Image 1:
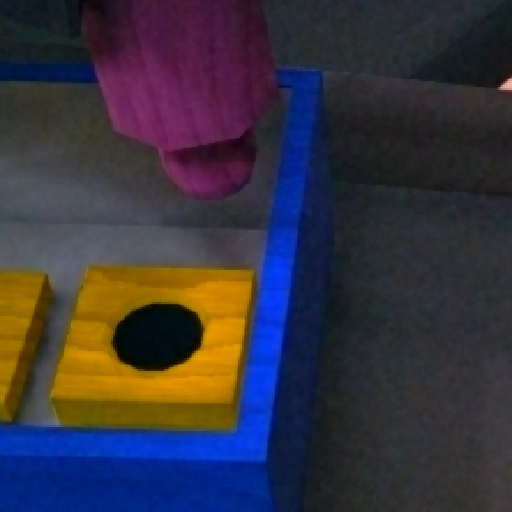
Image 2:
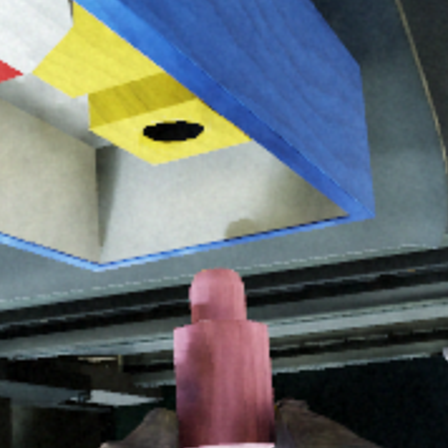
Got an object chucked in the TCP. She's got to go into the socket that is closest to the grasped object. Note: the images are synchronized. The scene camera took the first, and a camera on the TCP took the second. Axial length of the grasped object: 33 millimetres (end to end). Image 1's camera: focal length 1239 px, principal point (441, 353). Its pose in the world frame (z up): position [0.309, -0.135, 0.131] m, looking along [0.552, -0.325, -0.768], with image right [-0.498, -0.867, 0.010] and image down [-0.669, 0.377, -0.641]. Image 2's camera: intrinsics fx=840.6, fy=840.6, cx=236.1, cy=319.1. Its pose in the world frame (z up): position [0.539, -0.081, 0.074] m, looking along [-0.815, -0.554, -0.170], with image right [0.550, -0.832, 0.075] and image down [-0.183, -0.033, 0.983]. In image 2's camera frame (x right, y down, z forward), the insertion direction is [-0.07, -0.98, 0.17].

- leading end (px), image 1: (216, 178)
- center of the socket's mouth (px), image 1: (156, 330)
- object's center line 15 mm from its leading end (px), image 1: (186, 64)
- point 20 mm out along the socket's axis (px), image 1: (127, 214)
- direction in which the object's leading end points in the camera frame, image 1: [0.06, 0.66, 0.75]
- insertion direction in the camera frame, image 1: [-0.01, 0.64, 0.77]
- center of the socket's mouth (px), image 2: (173, 135)
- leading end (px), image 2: (215, 273)
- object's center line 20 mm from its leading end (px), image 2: (222, 378)
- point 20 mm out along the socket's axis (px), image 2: (180, 241)
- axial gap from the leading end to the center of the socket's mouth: 2.44 cm
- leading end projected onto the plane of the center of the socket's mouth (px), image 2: (206, 151)
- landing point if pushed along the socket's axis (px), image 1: (241, 323)
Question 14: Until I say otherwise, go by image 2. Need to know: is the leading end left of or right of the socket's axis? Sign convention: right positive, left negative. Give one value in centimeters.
0.60
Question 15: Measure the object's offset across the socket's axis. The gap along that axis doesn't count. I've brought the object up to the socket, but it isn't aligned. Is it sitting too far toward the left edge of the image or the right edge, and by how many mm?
The right edge, 6.0 mm
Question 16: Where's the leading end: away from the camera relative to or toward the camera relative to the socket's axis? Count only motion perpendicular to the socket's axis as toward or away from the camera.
away
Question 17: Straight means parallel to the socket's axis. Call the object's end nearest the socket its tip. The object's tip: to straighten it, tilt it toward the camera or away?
Toward, by 4°.
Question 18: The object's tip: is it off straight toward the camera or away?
Away, by 4°.
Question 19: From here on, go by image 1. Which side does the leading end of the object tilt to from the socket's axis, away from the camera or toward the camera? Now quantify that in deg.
toward, 3°
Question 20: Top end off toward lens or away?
away
